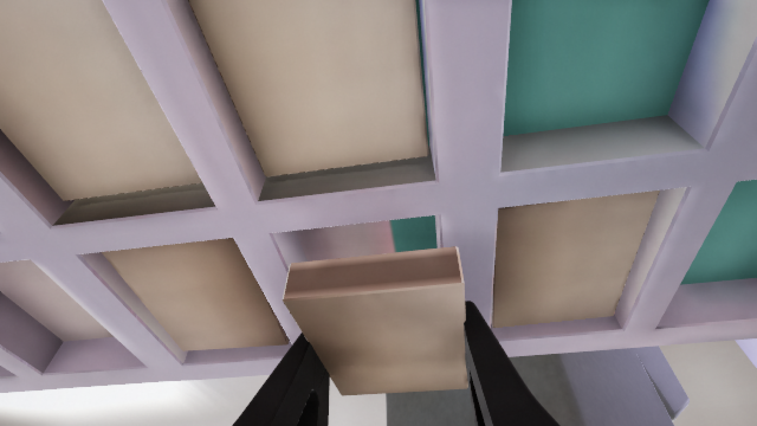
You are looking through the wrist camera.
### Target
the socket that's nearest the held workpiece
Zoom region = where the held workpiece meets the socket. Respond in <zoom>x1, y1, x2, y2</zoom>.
<zoom>180, 76, 530, 426</zoom>
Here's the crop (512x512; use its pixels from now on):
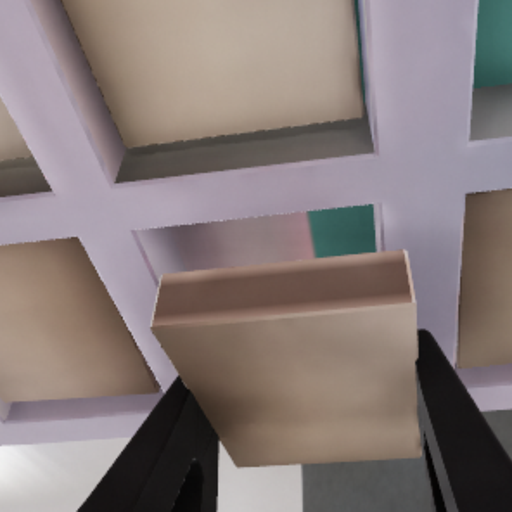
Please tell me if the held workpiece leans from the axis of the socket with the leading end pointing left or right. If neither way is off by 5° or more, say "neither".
neither
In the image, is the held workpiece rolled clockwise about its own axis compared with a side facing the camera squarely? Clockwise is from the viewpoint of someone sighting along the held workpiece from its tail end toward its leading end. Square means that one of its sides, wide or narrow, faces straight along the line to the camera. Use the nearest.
no
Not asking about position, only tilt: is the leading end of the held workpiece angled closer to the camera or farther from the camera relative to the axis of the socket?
closer
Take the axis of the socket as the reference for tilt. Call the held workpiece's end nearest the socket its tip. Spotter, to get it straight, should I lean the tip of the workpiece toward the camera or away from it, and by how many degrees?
Away from the camera, 3°
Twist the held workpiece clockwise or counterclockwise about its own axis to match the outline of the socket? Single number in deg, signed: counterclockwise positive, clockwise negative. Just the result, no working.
-1
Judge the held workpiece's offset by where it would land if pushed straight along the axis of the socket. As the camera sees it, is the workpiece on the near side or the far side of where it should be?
the near side
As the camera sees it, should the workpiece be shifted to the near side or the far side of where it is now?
the far side
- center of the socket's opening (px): (281, 323)
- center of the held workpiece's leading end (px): (306, 351)
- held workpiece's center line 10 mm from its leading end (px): (307, 404)
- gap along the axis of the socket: 7 mm
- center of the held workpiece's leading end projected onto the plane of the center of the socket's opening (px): (305, 317)
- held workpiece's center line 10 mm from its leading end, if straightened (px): (308, 402)
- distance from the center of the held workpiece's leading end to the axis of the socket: 5 mm
